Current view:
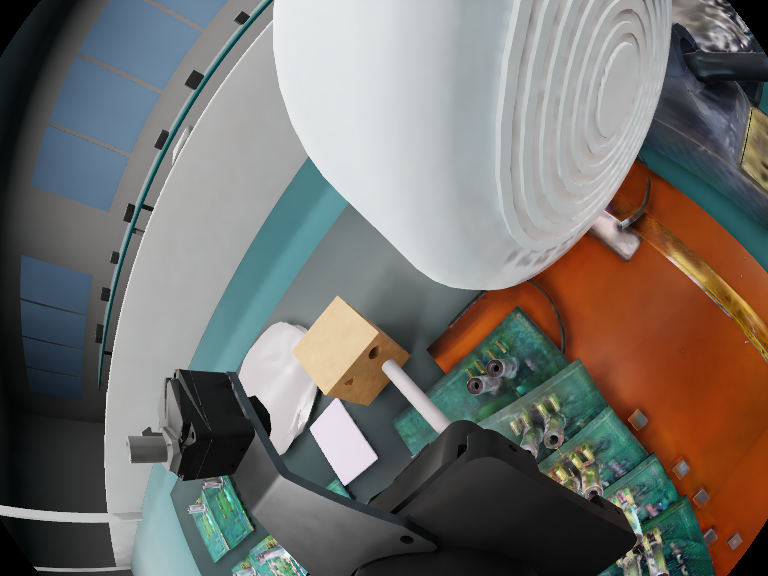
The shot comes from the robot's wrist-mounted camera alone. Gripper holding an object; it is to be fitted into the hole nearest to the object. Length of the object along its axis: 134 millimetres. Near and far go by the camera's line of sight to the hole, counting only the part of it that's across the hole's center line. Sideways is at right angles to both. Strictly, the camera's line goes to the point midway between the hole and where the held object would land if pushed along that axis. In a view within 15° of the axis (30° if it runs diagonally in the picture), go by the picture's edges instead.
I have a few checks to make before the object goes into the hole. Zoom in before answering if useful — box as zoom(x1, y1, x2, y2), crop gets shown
zoom(350, 320, 450, 420)
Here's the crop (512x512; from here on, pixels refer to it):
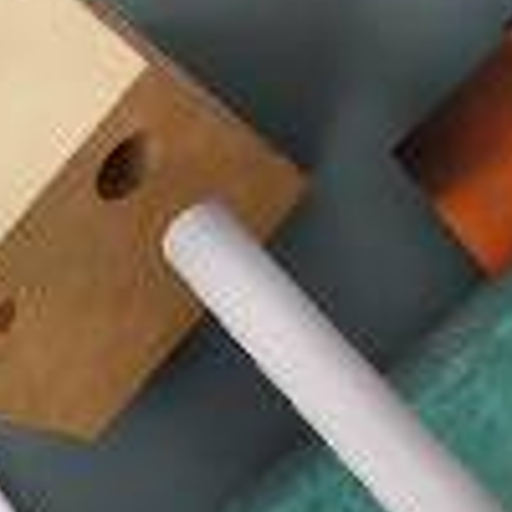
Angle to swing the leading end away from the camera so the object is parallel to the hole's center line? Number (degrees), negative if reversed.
-2
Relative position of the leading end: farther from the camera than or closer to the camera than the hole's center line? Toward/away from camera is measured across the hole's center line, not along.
farther
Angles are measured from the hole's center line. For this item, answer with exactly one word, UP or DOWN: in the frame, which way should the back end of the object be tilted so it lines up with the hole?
UP
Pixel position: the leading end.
x=191, y=227
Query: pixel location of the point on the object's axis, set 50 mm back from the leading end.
x=440, y=504
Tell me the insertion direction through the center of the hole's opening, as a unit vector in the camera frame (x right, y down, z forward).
[-0.64, -0.47, 0.60]
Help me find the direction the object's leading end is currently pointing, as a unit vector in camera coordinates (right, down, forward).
[-0.56, -0.51, 0.64]
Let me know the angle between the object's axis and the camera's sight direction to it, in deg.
60 degrees
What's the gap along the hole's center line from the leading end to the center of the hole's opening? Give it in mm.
8.3 mm
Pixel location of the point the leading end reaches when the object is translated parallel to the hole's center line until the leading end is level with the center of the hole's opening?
x=150, y=189
